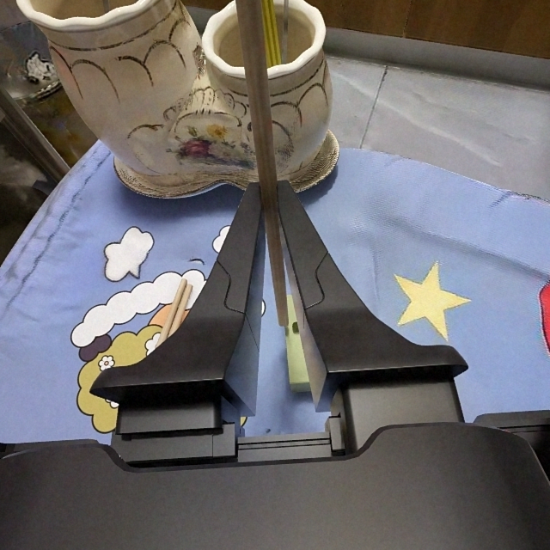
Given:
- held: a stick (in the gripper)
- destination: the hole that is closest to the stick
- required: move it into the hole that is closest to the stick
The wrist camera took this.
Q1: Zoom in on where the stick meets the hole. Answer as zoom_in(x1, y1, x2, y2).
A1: zoom_in(210, 260, 310, 360)
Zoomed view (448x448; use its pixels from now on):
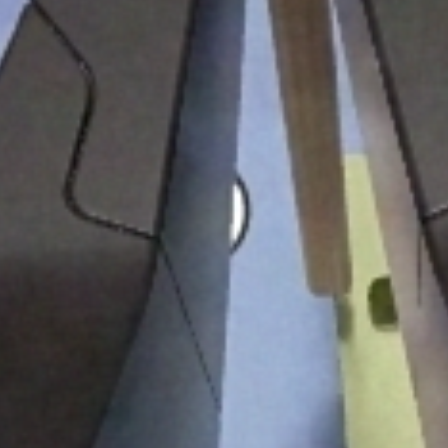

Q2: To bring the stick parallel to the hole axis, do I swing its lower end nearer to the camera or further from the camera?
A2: Further

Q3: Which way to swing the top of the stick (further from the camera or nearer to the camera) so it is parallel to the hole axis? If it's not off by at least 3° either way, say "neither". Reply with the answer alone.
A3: neither

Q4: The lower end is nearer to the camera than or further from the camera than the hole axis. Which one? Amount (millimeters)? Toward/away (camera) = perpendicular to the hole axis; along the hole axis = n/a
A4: Further, 1.8 mm

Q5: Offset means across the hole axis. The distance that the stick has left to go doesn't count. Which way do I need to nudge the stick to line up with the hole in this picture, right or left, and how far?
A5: Right, 9.0 mm

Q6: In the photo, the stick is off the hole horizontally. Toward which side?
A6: The left side

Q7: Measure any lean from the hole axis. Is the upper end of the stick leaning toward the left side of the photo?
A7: No

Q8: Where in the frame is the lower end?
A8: (329, 276)

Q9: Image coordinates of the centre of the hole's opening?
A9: (398, 303)

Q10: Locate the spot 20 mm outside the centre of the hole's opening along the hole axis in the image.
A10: (393, 258)

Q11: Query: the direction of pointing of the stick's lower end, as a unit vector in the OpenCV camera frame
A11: [0.06, 0.46, 0.89]

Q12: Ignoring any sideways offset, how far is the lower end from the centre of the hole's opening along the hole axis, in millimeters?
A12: 11.0 mm

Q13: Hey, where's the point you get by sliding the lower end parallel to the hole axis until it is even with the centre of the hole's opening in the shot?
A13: (334, 300)
